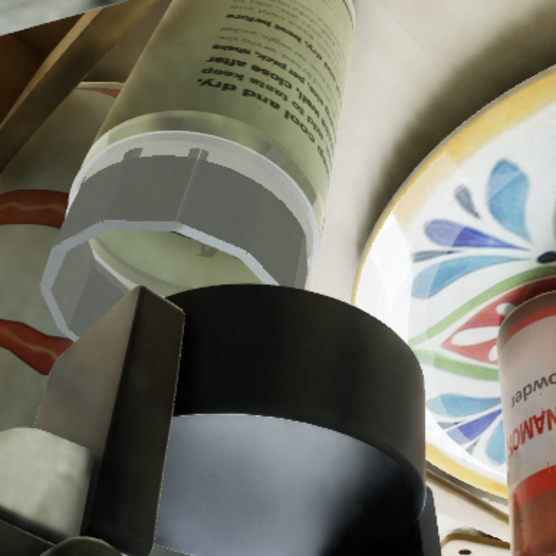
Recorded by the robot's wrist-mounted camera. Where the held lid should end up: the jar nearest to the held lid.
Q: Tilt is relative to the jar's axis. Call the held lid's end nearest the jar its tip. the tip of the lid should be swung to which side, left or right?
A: right
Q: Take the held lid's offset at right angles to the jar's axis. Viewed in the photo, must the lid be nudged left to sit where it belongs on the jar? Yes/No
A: Yes
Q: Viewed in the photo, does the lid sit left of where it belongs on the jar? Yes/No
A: No
